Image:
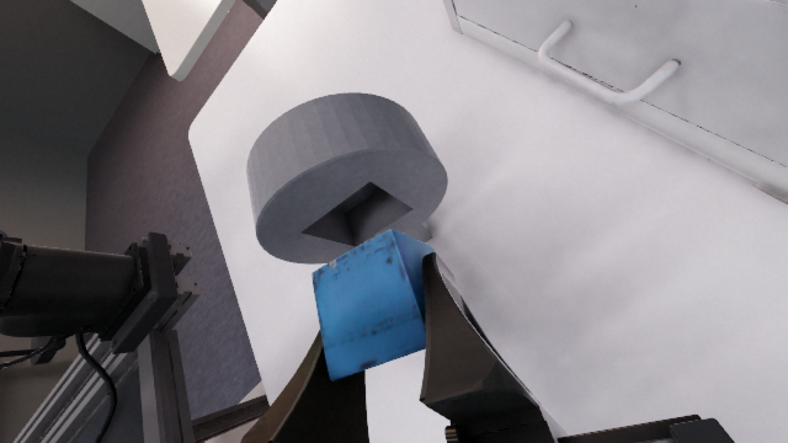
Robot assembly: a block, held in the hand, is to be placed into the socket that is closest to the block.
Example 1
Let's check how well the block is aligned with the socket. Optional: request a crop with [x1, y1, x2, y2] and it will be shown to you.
[220, 90, 510, 380]
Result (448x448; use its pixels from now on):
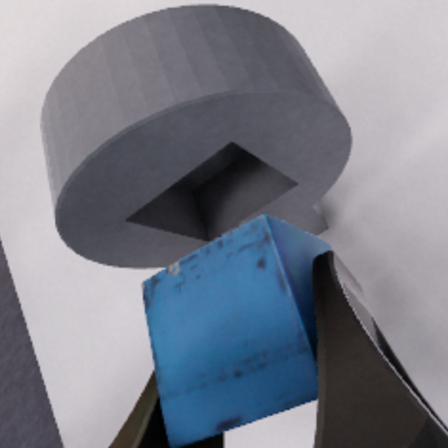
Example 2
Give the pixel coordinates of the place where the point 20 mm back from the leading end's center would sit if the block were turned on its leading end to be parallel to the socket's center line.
(262, 313)
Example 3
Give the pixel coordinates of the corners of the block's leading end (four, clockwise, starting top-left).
(138, 281), (264, 210), (330, 242), (227, 292)
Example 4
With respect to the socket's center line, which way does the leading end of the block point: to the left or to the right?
right
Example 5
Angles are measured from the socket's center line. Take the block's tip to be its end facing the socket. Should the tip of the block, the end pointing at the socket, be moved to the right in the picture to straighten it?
No
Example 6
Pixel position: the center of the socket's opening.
(218, 200)
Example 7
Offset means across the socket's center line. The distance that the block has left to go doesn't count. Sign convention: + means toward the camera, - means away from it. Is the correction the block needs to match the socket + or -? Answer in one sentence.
The correction is -.
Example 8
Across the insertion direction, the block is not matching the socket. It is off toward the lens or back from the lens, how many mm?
Toward the lens, 8 mm.
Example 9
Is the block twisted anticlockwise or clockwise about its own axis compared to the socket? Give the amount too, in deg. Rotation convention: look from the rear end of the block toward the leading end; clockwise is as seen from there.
0 degrees
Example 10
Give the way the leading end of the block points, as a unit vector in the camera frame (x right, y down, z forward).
[-0.30, -0.85, 0.44]
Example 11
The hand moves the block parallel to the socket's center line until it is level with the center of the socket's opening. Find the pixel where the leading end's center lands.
(216, 190)
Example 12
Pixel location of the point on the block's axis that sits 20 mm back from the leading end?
(258, 314)
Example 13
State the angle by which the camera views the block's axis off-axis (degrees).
70
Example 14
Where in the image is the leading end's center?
(242, 260)
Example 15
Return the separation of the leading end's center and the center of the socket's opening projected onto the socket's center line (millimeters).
30
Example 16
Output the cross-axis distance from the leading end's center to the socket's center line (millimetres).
8
